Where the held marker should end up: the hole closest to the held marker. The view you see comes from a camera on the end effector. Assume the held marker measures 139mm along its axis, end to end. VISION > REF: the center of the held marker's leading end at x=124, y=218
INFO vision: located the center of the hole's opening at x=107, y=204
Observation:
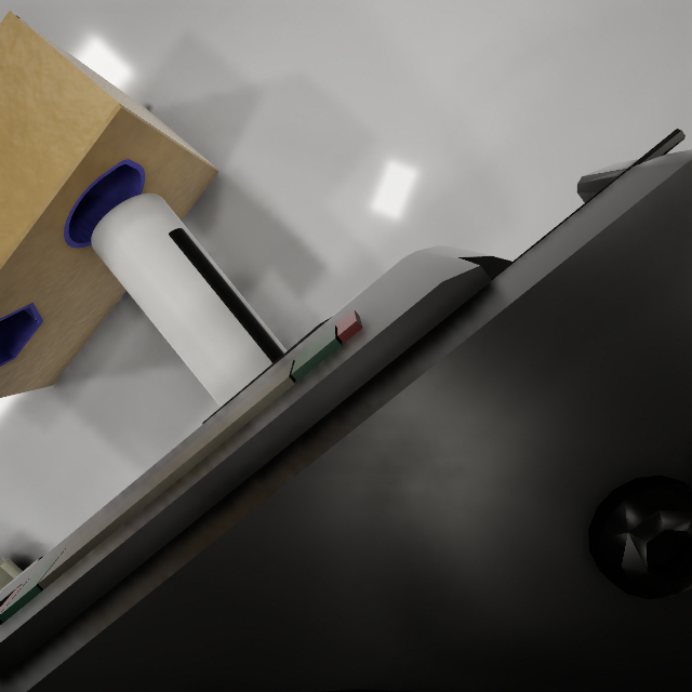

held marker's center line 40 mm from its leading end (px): x=249, y=373
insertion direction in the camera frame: [-0.76, -0.65, 0.03]
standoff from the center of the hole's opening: 2.8 mm
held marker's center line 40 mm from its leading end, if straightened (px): x=276, y=347

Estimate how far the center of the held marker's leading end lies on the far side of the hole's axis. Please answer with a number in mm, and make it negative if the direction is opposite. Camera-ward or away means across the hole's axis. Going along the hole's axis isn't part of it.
3.6

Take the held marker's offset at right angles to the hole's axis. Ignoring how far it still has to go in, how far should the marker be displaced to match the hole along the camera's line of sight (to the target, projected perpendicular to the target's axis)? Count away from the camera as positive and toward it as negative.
-3.6 mm
